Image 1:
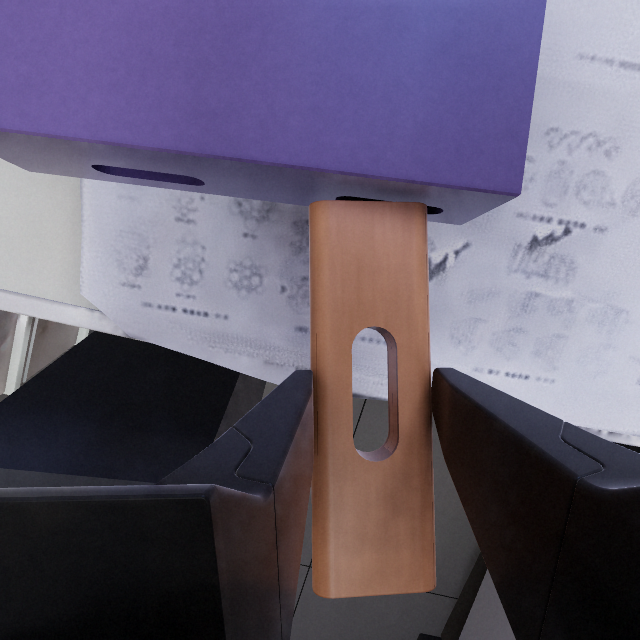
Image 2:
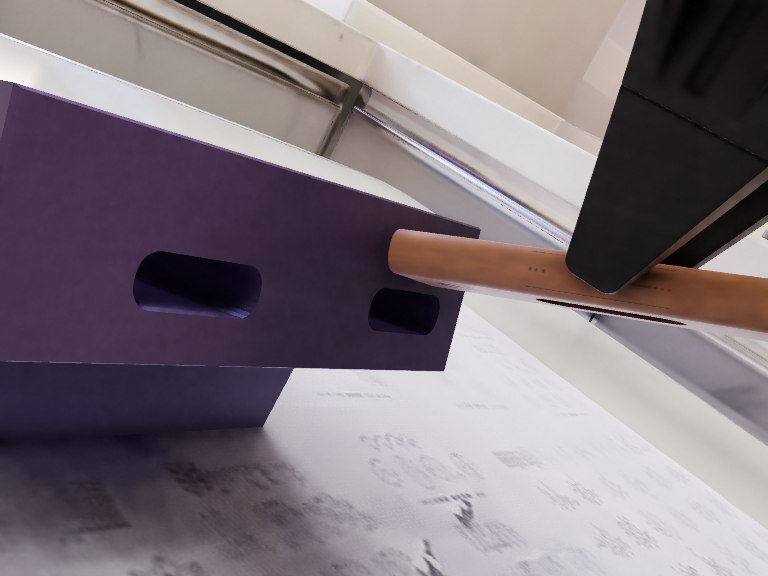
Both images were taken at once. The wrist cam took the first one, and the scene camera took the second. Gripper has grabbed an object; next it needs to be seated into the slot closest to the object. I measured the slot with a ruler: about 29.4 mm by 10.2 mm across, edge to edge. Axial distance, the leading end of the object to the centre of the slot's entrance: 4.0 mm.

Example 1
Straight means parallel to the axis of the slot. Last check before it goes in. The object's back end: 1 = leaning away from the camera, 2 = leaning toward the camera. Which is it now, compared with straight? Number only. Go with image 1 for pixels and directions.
2
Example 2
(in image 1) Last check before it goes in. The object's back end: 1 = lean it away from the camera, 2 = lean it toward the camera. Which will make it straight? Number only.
1
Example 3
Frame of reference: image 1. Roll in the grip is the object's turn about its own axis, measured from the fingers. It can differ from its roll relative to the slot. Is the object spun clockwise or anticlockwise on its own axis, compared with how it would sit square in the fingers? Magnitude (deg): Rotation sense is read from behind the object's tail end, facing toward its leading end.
Clockwise, 5°
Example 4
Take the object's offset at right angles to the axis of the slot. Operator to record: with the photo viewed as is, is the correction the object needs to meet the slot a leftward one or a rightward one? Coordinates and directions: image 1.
Rightward
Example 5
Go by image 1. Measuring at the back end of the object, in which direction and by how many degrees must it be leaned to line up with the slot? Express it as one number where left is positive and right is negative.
+8°
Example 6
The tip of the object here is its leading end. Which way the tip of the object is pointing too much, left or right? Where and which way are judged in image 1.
It points too much to the left.
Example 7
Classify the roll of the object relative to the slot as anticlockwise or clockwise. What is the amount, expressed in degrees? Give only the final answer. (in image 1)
Clockwise, 4°
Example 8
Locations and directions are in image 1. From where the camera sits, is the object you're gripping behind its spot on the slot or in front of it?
In front
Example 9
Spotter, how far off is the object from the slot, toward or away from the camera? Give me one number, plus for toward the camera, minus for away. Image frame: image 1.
+13.9 mm
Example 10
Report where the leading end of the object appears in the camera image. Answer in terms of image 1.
x=367, y=207
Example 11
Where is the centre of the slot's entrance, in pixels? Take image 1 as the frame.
x=389, y=205
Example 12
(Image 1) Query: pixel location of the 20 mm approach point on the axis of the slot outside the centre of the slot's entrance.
x=380, y=278
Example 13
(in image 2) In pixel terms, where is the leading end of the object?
x=417, y=258
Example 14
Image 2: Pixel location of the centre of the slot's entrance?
x=406, y=312
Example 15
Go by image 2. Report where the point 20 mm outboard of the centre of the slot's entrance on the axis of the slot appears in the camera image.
x=477, y=335
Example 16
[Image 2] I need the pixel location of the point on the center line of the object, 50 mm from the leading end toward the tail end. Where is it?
x=640, y=292
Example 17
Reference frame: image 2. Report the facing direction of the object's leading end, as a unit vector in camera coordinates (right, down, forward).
[-0.87, -0.15, 0.47]
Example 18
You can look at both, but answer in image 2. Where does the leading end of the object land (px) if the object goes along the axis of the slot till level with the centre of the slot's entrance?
x=403, y=255
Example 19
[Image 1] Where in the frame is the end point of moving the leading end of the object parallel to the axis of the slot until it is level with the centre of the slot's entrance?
x=369, y=190
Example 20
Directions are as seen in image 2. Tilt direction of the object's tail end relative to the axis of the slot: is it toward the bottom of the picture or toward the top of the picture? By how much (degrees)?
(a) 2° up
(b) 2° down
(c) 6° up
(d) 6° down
c
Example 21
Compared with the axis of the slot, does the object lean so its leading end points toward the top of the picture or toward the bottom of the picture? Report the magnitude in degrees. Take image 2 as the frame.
Down, 6°
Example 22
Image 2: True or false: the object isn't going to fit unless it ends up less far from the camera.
False
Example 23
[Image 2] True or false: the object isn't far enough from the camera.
True
